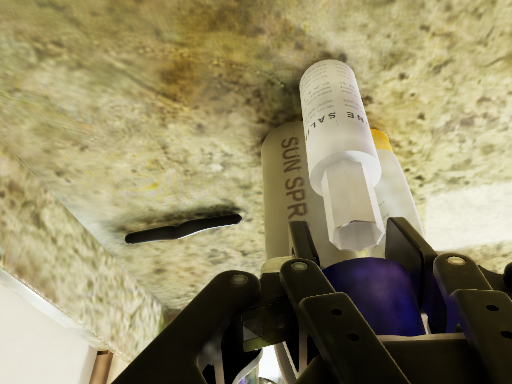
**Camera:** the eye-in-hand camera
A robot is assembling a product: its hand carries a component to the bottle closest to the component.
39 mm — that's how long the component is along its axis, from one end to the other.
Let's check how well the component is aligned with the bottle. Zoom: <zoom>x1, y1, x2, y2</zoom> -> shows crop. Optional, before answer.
<zoom>230, 134, 480, 384</zoom>
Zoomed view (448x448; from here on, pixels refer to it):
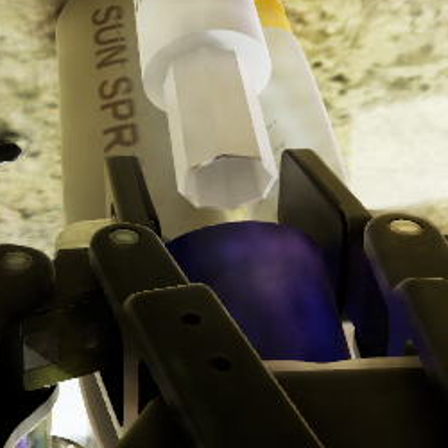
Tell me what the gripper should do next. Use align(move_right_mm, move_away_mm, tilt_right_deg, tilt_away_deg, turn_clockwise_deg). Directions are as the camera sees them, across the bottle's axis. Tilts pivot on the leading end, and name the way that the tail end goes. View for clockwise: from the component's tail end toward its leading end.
align(2.5, 12.7, -1, 0, 0)
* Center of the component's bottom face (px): [231, 267]
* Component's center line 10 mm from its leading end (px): [241, 313]
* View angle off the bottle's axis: 55 degrees
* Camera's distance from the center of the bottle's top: 18.2 cm
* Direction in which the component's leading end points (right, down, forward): [-0.01, -0.73, 0.68]
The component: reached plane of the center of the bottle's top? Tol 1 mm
No
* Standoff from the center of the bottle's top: 29.5 mm
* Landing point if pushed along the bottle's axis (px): [210, 153]
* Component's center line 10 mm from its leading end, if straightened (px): [240, 313]
